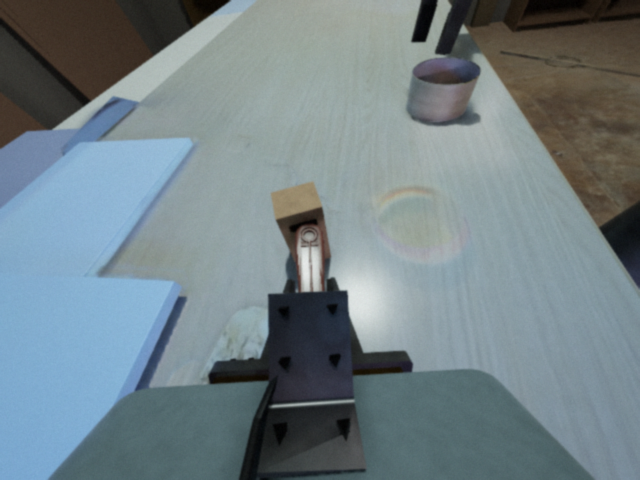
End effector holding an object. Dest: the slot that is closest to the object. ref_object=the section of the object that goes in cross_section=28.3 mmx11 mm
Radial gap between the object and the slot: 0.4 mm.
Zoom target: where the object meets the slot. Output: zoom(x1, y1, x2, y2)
zoom(250, 200, 370, 320)
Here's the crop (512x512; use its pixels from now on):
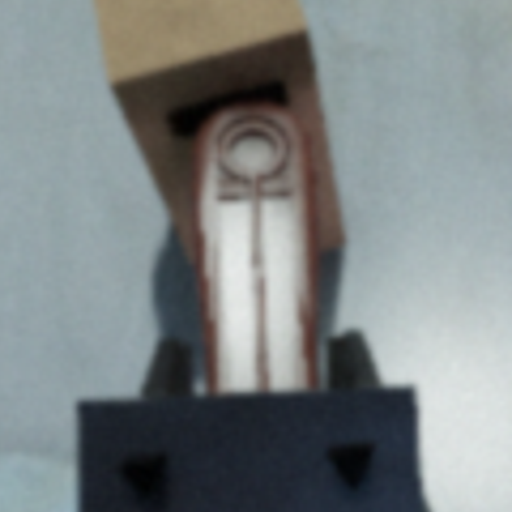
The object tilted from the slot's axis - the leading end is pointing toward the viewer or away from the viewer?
toward
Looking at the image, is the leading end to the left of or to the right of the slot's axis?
right
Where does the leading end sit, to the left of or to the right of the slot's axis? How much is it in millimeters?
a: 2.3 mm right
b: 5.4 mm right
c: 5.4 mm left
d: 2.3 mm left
b
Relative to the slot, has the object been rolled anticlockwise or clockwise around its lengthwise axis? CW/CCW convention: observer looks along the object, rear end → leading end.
clockwise
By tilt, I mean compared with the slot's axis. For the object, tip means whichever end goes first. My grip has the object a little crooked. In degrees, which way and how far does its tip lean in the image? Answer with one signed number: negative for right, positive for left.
-11°
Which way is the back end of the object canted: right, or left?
It's canted left.
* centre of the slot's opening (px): (228,110)
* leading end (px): (251,108)
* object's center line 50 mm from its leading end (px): (259,302)
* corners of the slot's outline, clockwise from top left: (163,111), (283,78), (290,109), (175,141)
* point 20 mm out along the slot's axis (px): (246,176)
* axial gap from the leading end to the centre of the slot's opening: 1.0 mm
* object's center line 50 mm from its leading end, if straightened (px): (302,286)
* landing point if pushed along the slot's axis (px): (250,105)
